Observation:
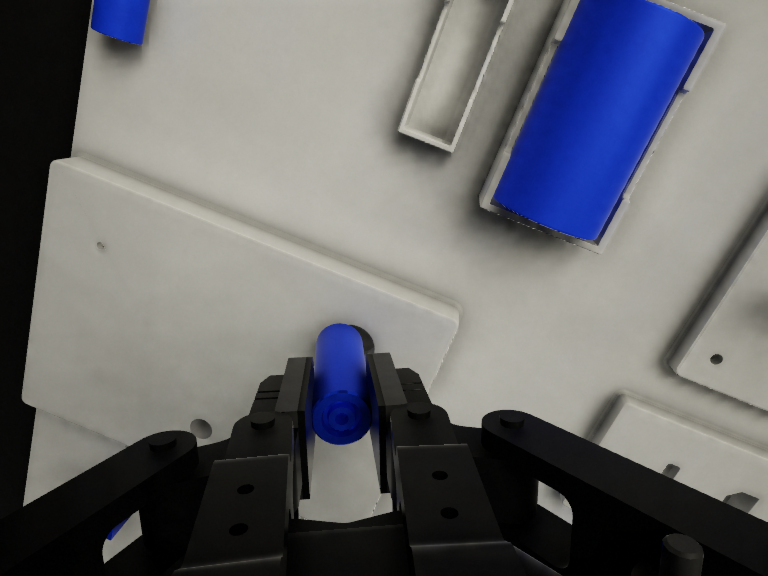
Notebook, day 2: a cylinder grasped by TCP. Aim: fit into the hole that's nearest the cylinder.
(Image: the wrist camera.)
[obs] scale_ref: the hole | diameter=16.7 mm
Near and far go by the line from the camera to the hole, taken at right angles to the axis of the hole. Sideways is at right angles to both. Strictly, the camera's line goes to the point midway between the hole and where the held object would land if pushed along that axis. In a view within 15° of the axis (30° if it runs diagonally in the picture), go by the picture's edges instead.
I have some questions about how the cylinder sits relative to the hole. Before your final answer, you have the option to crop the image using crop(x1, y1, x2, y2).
crop(230, 270, 400, 440)
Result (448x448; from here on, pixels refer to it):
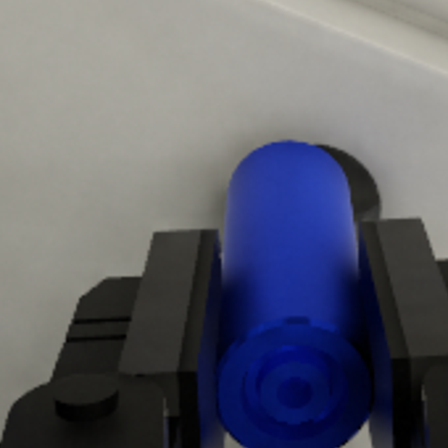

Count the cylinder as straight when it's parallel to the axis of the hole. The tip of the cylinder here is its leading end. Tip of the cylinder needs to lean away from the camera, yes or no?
No

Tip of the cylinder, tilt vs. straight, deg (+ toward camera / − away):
-8°

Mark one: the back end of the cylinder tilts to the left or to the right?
right

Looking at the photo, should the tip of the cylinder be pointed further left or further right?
It should be pointed further right.

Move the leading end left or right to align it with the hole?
right

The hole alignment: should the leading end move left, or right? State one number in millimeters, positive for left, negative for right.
-4

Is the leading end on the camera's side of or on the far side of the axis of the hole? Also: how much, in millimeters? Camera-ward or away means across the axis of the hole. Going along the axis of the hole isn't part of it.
0 mm

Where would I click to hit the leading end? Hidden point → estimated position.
(288, 196)

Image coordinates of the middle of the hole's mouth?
(318, 203)

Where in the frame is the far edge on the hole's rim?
(292, 252)

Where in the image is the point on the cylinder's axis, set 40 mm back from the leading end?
(293, 346)

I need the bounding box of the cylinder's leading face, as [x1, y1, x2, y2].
[226, 139, 349, 252]

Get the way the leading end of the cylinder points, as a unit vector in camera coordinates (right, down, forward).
[-0.09, -0.29, 0.95]

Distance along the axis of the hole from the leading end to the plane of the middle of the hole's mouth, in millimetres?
3 mm

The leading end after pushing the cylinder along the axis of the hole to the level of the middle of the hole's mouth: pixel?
(293, 187)

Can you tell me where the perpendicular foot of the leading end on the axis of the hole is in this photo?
(313, 212)
